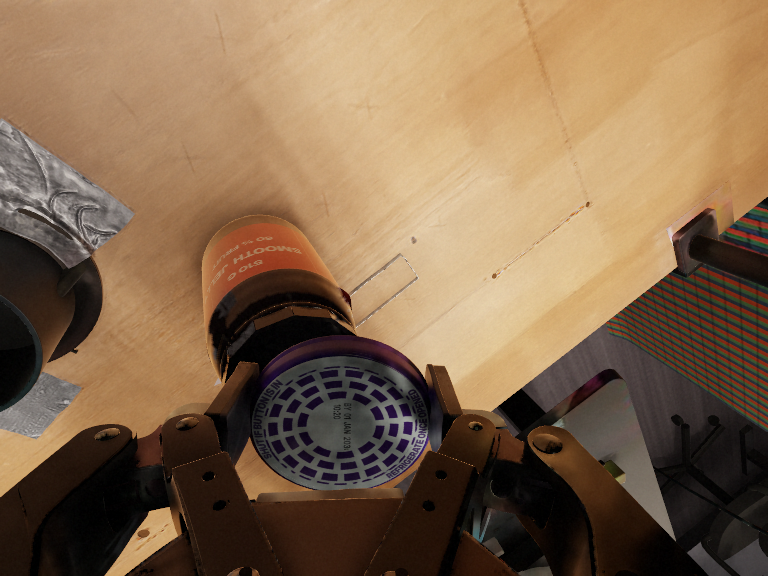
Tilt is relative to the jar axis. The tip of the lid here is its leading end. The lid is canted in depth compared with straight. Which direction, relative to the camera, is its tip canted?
Away from the camera
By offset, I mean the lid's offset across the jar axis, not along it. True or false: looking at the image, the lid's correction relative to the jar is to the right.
False
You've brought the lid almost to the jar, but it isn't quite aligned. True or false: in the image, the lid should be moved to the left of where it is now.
True
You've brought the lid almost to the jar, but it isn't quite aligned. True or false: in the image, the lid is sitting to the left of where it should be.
False
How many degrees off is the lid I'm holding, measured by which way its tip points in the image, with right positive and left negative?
17°
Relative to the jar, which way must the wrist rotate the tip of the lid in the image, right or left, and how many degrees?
Left, 17 degrees
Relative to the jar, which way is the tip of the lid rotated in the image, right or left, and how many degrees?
Right, 17 degrees
